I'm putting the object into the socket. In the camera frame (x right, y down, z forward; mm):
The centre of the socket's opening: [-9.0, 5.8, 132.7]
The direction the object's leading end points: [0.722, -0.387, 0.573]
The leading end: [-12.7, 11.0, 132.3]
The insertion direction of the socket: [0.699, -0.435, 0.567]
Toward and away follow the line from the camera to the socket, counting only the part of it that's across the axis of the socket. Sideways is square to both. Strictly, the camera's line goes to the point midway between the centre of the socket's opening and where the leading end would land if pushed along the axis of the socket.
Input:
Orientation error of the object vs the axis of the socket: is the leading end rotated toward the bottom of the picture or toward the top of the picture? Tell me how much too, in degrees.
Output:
Down, 3.0°

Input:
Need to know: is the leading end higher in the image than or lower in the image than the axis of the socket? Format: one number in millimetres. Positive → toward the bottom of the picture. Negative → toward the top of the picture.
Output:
2.4

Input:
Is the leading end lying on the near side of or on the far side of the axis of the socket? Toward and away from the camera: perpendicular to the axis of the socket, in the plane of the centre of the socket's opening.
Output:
Far side
